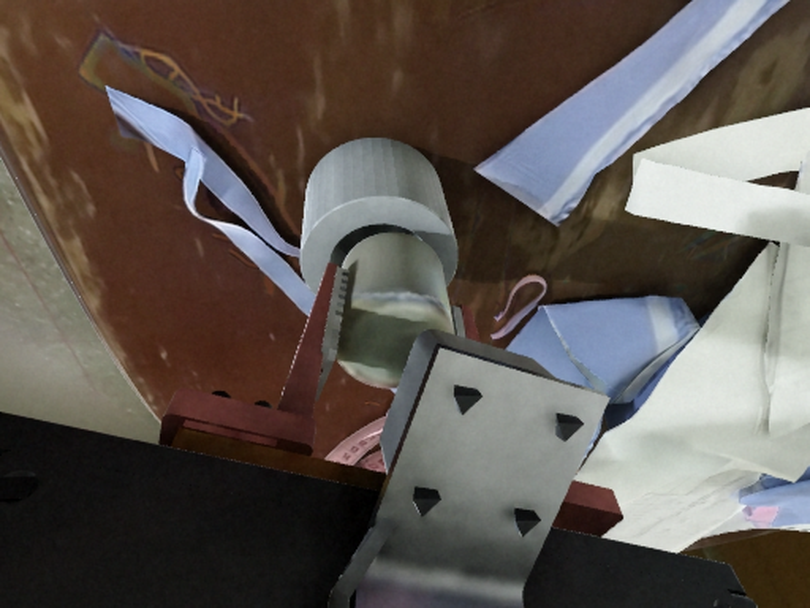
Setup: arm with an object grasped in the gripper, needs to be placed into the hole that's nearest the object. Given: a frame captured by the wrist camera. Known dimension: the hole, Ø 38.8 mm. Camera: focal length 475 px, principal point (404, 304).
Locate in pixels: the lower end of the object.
(392, 276)

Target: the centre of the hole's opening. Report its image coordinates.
(380, 265)

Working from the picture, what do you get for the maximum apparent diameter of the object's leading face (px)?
101

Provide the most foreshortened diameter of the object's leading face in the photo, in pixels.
87

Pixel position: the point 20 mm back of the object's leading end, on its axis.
(392, 306)

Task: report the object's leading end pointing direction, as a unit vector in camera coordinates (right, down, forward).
[-0.03, -0.56, 0.83]

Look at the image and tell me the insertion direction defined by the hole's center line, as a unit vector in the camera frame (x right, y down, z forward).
[-0.09, -0.70, 0.70]

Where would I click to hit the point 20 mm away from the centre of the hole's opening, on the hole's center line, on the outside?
(383, 301)

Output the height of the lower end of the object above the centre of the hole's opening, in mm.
6.8

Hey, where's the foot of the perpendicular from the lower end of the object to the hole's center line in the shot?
(381, 277)

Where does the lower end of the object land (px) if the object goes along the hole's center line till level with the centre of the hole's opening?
(390, 264)

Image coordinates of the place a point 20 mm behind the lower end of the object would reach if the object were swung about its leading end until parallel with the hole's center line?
(396, 314)

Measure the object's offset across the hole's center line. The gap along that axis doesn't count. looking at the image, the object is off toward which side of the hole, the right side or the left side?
the right side

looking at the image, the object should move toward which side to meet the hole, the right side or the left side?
the left side

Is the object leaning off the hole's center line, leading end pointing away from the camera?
Yes

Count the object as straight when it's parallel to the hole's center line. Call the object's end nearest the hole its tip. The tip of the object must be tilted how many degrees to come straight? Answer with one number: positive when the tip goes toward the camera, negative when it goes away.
+11°

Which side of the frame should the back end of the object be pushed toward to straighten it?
Right

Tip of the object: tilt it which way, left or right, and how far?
3° to the left
